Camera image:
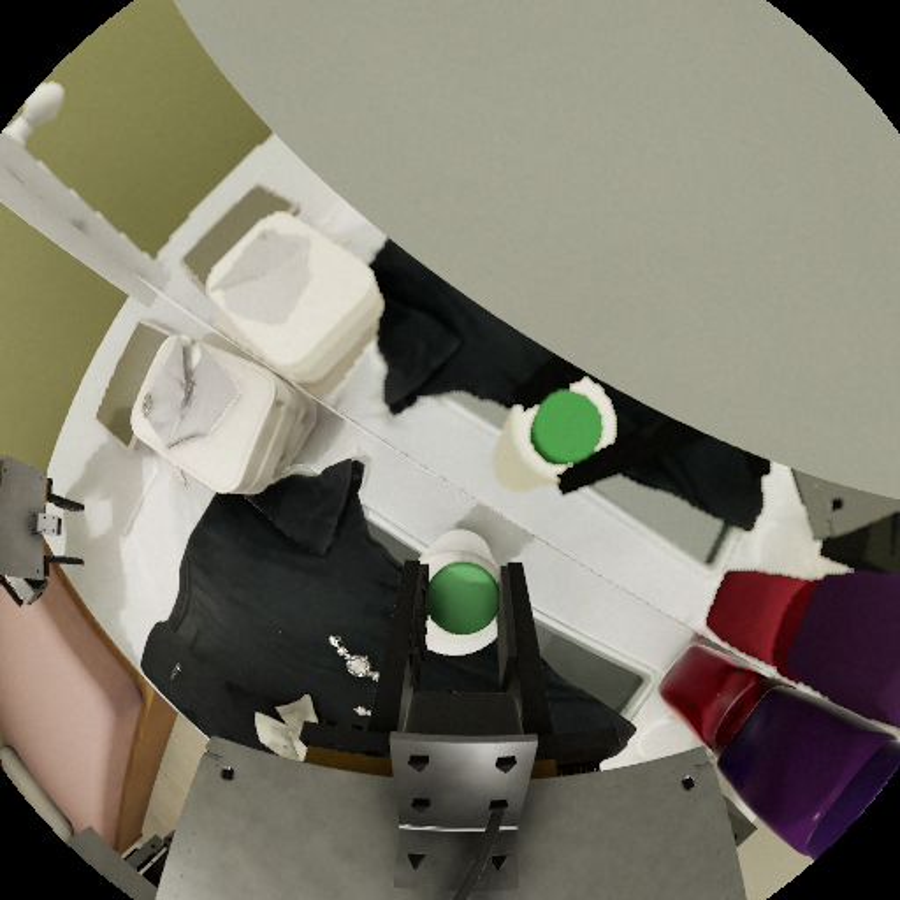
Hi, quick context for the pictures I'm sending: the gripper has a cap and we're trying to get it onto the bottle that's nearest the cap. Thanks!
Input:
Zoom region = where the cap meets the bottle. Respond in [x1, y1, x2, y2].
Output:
[380, 490, 580, 690]
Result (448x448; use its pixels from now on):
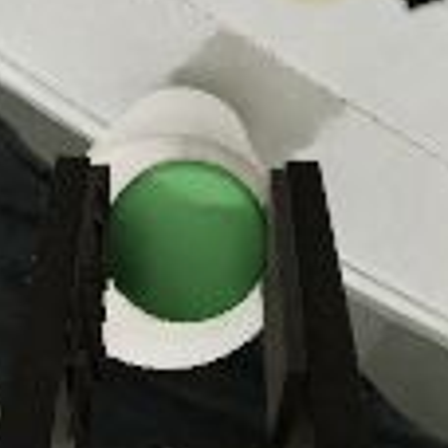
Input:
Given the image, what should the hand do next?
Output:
Tilt the cap's back end 6.0° toward the bottom of the picture, pivoting on its leading end. Move the cap 4.7 mm left and 16.2 mm toward the bottom of the picture. Then slide it straight on.
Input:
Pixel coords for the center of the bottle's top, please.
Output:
(165, 274)
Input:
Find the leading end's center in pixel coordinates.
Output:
(185, 227)
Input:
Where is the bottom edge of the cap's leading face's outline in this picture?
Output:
(185, 298)
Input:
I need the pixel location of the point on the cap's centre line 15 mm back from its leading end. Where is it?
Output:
(185, 236)
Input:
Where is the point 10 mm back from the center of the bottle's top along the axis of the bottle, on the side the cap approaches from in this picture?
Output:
(164, 285)
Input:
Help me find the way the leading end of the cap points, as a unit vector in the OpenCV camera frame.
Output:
[0.03, 0.25, 0.97]
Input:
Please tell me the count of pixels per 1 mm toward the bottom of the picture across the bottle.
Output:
3.9
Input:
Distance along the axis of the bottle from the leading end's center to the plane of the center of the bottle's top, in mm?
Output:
Unclear at this size: about 15 to 37 mm. A closer look would help.
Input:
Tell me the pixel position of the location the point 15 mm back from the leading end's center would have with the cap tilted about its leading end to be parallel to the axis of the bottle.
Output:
(185, 244)
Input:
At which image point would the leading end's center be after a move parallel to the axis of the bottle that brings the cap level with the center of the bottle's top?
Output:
(185, 210)
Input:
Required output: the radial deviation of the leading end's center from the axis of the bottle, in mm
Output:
16.9
